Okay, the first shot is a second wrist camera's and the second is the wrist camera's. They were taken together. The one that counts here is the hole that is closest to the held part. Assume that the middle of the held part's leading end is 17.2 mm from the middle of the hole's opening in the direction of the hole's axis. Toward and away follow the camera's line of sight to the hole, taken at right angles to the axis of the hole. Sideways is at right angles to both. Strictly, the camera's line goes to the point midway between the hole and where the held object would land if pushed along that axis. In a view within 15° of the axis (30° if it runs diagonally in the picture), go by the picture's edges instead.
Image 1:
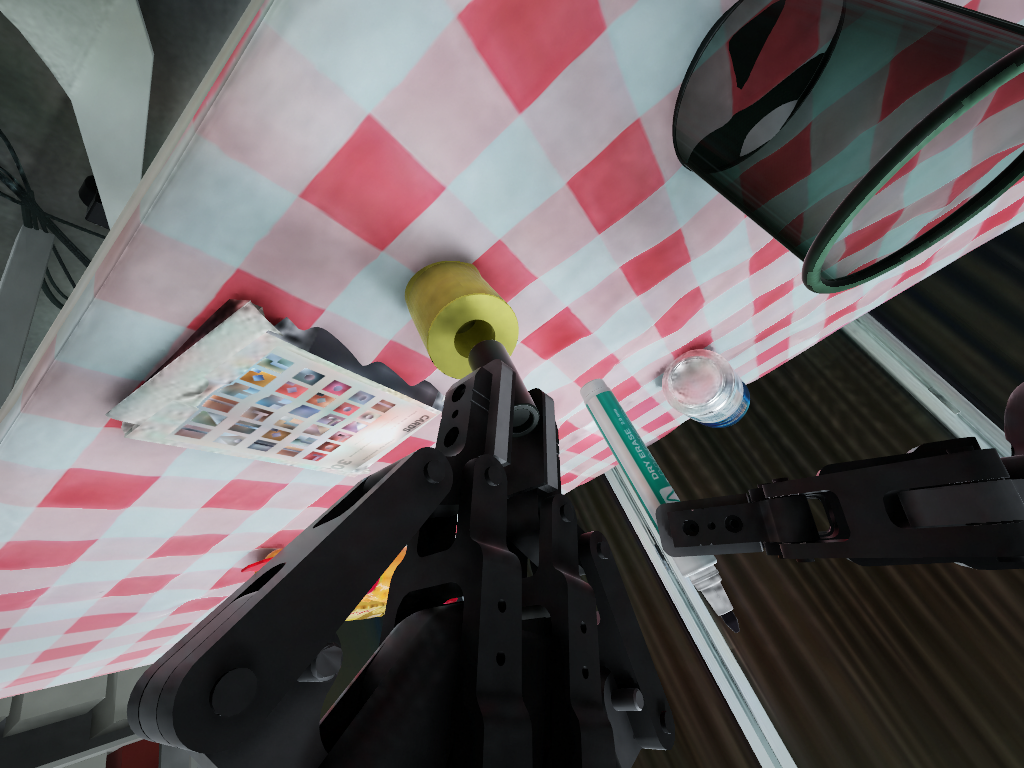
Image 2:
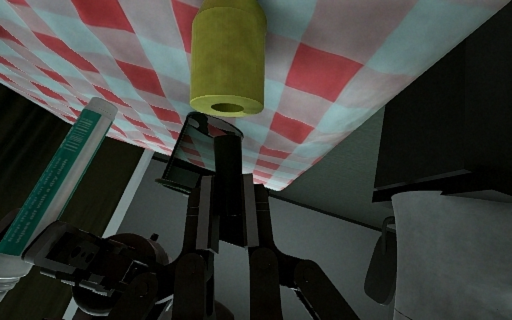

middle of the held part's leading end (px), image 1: (487, 357)
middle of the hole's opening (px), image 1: (475, 339)
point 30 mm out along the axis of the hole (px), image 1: (498, 373)
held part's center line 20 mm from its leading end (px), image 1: (500, 383)
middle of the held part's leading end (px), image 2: (227, 137)
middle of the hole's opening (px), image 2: (227, 108)
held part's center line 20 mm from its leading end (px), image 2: (229, 172)
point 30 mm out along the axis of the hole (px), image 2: (226, 159)
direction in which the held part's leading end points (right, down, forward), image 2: [-0.05, -0.99, 0.09]
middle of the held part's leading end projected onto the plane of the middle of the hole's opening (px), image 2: (228, 108)
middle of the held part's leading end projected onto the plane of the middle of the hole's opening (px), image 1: (474, 338)
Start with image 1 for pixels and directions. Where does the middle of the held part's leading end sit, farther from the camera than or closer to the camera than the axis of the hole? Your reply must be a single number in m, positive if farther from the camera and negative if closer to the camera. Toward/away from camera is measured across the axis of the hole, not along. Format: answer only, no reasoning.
-0.0004
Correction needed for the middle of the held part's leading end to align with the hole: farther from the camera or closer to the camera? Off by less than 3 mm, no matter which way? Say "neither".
neither
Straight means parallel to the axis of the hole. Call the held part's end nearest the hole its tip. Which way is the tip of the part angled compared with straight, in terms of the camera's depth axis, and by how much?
Away from the camera, 3°
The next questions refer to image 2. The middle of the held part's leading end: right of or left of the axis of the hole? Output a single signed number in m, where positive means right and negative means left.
0.0004
